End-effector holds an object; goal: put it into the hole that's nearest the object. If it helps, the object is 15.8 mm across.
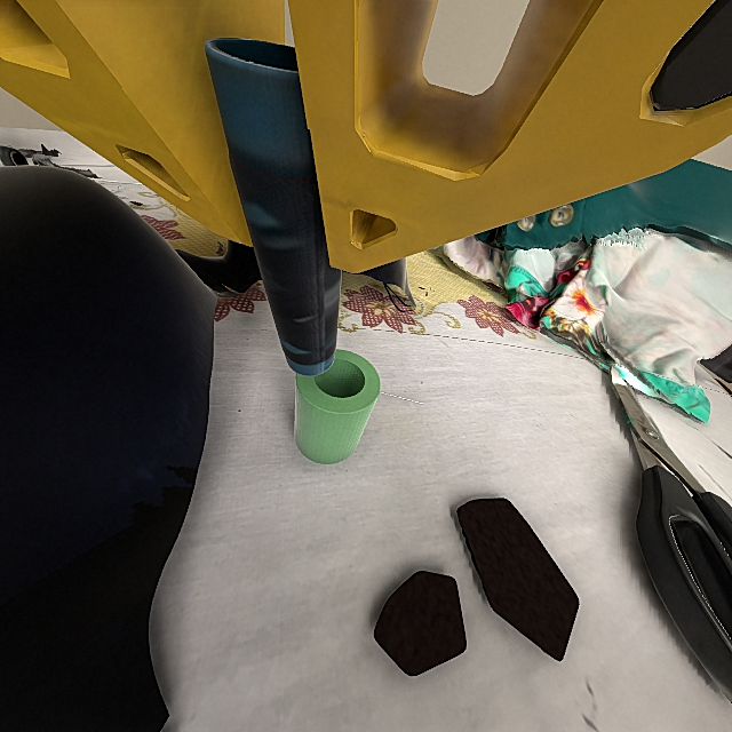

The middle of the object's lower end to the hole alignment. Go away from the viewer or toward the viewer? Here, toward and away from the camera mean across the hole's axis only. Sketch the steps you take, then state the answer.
Leading end at [311, 355], hole at [340, 377]
Gap along the axis ≈ 9.5 mm
Pushed straight in, it lands at [309, 375]
Its miss has a component of 3.1 px toward the viewer
Scale that way ≈ 2.14 px/mm
Offset = 3.1 / 2.14 = 1.4 mm
So: Away
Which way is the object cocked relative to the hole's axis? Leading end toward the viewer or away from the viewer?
Away
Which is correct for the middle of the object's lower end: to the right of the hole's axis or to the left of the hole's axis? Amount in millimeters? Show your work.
Leading end at [311, 355], hole at [340, 377]
Gap along the axis ≈ 9.5 mm
Pushed straight in, it lands at [309, 375]
Its miss has a component of 30.6 px to the left
Scale that way ≈ 2.91 px/mm
Offset = 30.6 / 2.91 = 10.5 mm
So: Left, 10.5 mm
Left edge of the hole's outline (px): [314, 373]
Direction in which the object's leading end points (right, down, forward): [-0.14, 0.52, 0.84]
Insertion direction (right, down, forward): [-0.22, 0.69, 0.69]
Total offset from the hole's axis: 10.6 mm
